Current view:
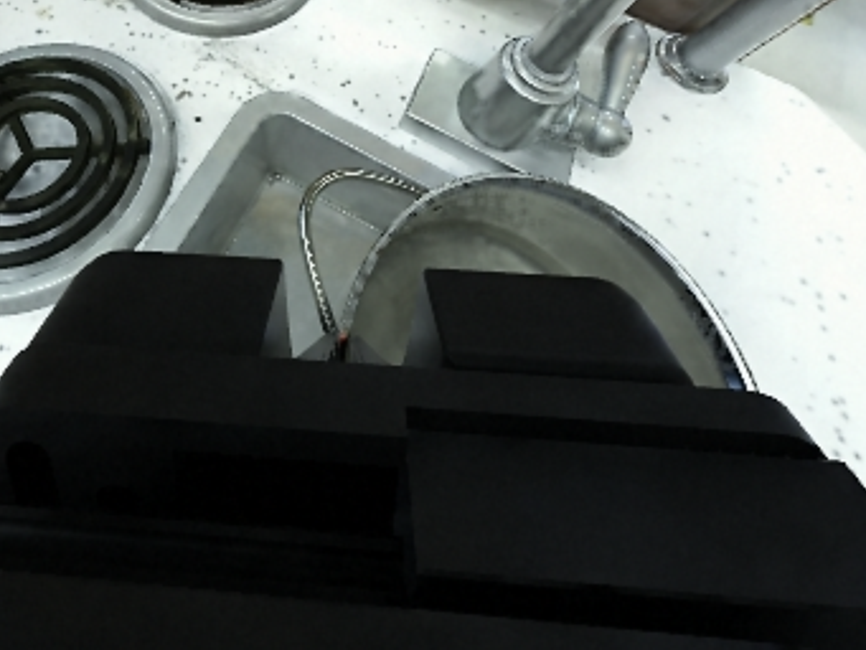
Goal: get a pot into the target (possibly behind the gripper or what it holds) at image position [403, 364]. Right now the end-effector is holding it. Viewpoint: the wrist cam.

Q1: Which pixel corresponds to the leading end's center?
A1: (467, 392)
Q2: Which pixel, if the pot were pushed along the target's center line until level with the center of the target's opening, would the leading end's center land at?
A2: (439, 390)
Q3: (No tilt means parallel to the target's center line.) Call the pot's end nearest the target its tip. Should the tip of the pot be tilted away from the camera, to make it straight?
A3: Yes
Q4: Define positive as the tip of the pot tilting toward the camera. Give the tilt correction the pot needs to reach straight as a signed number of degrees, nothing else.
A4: -4
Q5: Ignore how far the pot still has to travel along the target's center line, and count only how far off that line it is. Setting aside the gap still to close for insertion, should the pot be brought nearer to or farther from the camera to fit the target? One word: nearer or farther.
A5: nearer
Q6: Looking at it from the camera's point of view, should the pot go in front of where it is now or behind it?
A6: front
